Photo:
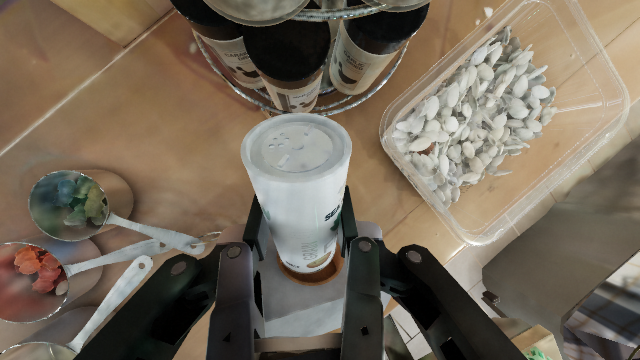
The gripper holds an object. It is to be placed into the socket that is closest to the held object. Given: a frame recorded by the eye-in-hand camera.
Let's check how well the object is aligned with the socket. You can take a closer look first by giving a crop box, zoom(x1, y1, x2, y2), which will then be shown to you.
zoom(120, 50, 400, 330)
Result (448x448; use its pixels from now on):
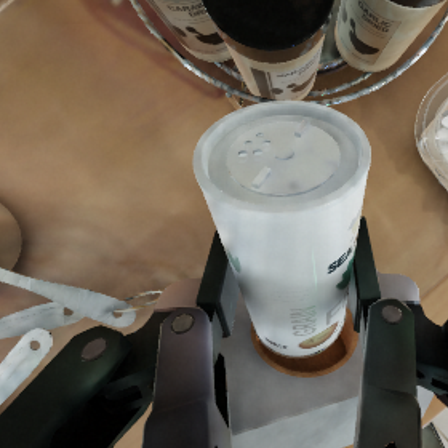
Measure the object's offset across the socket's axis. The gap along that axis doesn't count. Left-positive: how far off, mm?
3.6 mm
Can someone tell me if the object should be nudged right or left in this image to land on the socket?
It should be nudged right.
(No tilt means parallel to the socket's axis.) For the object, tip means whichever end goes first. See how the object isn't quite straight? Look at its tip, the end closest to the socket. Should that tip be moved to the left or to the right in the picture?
Left
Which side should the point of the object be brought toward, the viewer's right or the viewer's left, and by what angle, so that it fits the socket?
The viewer's left, 5°
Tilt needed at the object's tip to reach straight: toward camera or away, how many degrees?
Toward, 19°
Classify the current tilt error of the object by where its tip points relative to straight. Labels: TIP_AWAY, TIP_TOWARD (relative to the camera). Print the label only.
TIP_AWAY
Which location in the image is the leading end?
[299, 309]
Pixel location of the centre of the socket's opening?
[305, 326]
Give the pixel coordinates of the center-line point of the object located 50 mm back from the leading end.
[292, 245]
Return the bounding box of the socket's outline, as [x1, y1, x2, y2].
[255, 290, 353, 372]
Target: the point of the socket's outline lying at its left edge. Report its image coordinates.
[256, 320]
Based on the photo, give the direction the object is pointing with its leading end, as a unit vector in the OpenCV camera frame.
[-0.01, 0.66, 0.75]
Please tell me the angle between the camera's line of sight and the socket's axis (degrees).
40°
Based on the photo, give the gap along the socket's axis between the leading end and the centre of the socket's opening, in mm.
11.5 mm
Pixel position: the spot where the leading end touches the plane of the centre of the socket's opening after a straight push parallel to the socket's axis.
[297, 327]
